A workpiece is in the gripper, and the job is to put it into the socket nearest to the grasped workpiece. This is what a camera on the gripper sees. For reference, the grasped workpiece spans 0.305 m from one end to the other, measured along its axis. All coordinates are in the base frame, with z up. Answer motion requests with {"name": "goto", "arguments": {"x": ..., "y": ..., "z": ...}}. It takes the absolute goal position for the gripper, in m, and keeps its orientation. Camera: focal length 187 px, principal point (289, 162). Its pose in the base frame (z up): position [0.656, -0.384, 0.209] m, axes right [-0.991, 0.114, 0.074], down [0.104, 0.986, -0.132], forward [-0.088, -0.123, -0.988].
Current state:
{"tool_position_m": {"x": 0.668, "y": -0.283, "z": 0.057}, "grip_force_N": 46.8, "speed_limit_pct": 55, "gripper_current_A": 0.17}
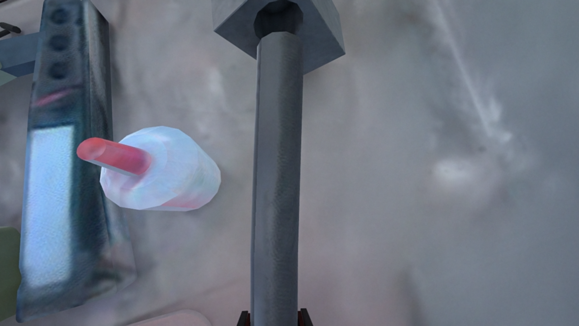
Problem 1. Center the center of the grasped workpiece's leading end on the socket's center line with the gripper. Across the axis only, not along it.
{"name": "goto", "arguments": {"x": 0.668, "y": -0.283, "z": 0.061}}
